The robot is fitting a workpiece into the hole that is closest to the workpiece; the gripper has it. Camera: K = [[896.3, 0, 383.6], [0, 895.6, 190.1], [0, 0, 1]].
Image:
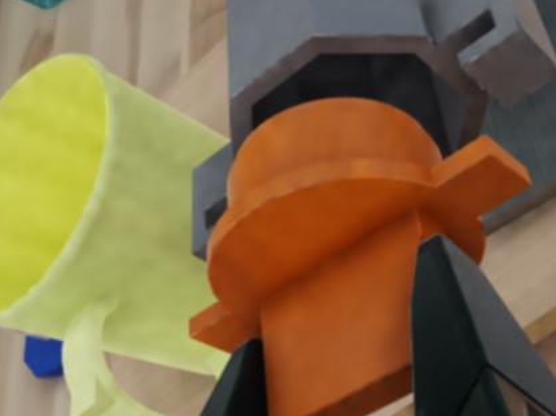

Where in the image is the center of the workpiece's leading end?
(334, 167)

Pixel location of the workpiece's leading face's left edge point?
(233, 182)

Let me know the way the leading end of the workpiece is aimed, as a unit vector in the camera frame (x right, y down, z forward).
[-0.15, -0.77, 0.62]

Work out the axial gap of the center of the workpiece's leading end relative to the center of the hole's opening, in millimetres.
10 mm

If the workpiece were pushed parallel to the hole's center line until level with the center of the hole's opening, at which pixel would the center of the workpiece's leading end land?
(329, 129)

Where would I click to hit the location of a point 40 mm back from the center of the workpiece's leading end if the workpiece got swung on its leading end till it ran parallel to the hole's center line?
(359, 358)

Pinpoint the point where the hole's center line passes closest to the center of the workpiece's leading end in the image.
(364, 173)

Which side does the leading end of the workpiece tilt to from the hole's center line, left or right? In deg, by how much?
left, 1°

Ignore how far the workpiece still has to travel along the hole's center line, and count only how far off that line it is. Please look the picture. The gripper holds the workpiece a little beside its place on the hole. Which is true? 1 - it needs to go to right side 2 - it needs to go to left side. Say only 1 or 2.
1

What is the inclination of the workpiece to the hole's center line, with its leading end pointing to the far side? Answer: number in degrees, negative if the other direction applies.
-3

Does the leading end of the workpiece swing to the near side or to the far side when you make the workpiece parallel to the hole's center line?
far side

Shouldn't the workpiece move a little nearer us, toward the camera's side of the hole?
No
